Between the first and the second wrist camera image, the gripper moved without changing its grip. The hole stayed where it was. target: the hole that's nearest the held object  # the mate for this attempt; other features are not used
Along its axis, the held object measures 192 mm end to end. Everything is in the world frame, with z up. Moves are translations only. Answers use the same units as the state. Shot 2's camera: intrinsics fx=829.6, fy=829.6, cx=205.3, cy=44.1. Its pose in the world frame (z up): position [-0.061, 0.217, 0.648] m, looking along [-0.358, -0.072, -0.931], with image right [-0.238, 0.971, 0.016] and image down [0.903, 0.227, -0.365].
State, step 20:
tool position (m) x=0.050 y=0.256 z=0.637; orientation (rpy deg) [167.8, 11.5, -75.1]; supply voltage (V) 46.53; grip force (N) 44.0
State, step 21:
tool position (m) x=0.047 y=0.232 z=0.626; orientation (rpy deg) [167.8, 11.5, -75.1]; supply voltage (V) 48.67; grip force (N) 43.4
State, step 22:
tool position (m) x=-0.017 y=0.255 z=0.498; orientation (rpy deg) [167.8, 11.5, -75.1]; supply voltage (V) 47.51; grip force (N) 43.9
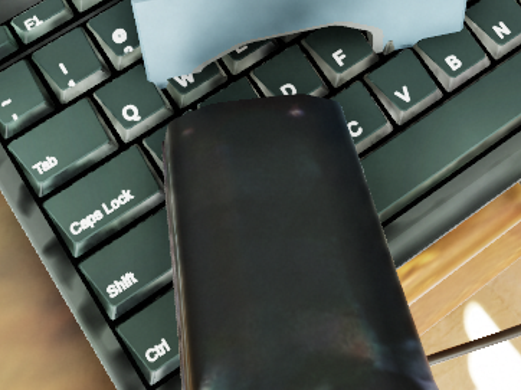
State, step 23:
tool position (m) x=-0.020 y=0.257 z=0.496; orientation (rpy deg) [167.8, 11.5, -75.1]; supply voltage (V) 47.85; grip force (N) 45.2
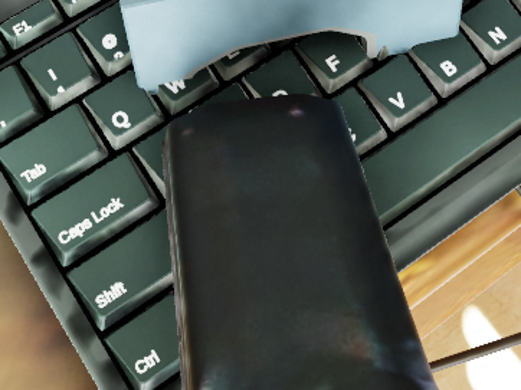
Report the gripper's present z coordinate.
0.496
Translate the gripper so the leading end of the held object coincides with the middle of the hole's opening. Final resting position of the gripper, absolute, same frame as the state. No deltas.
x=-0.038 y=0.261 z=0.489
